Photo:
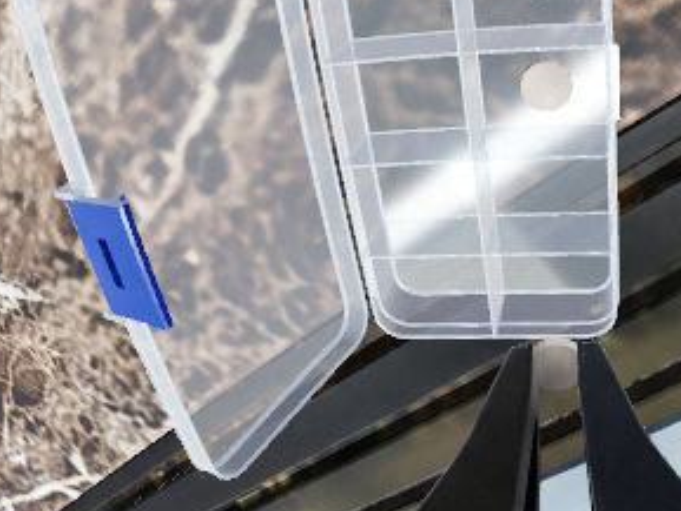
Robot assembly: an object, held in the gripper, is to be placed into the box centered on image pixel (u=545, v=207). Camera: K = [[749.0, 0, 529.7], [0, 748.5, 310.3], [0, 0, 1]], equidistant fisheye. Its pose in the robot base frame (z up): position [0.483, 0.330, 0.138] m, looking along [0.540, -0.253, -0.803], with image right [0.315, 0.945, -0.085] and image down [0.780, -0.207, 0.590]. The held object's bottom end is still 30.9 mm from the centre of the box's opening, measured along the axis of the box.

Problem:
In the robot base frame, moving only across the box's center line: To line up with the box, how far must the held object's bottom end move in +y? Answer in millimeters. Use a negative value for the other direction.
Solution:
1.2
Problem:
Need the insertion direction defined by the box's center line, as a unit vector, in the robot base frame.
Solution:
[0.00, 0.00, -1.00]
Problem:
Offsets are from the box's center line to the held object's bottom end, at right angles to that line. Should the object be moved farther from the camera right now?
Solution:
No
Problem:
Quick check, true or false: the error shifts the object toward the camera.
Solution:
False
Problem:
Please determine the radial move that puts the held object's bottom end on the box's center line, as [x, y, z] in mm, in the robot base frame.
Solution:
[-18.5, 1.2, 0.0]
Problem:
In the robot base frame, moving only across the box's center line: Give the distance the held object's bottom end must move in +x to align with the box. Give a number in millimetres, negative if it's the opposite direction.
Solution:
-18.5
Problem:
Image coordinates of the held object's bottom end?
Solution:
(556, 356)
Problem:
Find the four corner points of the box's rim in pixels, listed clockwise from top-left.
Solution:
(473, 161), (609, 157), (612, 251), (485, 253)
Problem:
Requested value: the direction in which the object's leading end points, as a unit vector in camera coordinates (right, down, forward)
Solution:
[0.00, -0.59, 0.81]
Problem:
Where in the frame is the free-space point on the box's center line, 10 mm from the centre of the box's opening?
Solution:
(541, 229)
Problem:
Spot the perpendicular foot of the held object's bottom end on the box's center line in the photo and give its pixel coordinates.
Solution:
(534, 283)
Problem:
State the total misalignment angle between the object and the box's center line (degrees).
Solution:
5
